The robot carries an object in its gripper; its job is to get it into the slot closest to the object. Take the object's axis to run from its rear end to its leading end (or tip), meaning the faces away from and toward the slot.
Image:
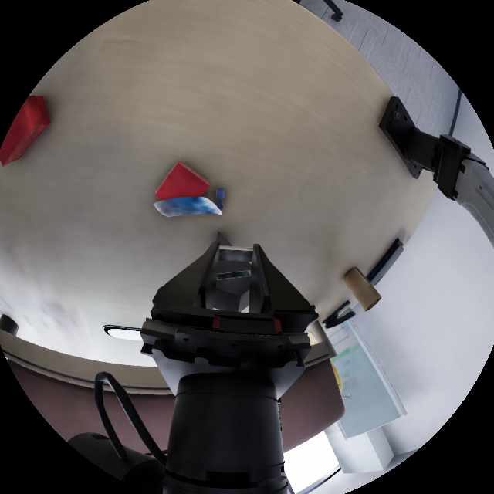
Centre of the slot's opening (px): [233, 275]
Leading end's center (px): [235, 259]
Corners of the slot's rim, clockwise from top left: [216, 274], [248, 270], [250, 275], [218, 279]
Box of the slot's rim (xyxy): [216, 270, 250, 279]
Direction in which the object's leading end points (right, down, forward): [-0.14, 0.85, 0.50]
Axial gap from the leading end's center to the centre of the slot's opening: 20.3 mm
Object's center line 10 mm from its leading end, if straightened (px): [237, 250]
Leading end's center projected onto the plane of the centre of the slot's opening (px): [233, 275]
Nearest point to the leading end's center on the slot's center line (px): [235, 259]
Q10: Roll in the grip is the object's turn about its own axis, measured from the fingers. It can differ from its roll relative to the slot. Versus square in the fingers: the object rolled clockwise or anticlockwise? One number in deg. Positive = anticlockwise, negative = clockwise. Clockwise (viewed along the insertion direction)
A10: 6
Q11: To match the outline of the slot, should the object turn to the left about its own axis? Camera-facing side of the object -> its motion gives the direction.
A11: No
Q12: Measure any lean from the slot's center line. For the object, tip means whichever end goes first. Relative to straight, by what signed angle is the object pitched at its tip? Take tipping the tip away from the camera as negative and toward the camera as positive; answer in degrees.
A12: +7°
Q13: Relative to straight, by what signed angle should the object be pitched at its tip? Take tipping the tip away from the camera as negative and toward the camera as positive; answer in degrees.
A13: -7°
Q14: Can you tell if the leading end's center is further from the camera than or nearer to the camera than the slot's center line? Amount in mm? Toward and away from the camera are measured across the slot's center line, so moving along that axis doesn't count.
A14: Further, 0.1 mm
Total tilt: 7 degrees
